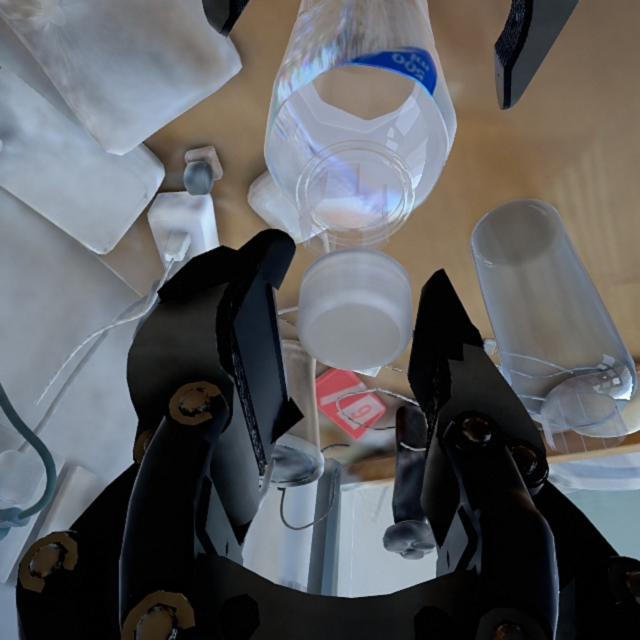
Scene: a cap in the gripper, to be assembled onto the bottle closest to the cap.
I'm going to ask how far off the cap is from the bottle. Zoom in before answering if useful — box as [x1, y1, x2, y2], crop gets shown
[250, 130, 460, 340]
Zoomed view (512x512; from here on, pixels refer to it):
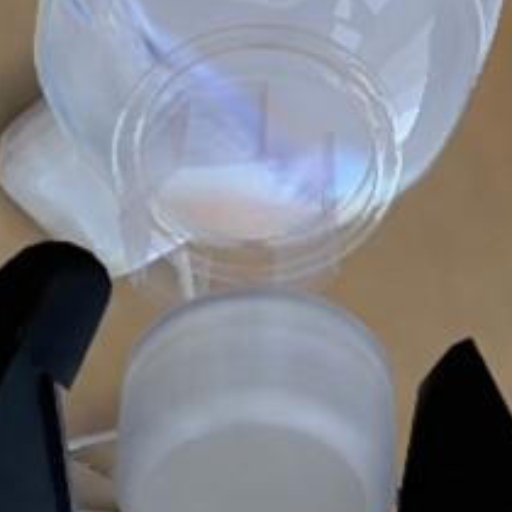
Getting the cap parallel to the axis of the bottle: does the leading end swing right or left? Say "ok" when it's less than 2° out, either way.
ok
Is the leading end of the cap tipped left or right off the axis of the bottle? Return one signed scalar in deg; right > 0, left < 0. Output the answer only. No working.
-0.2
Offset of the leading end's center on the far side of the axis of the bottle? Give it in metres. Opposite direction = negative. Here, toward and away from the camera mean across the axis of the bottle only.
0.0144
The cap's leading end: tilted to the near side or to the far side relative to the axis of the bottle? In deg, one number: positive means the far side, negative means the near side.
0.7
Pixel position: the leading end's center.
(256, 390)
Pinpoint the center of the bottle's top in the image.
(229, 247)
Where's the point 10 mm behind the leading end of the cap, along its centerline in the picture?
(254, 454)
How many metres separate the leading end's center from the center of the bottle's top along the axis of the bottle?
0.0067 m
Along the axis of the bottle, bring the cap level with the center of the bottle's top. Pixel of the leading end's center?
(258, 350)
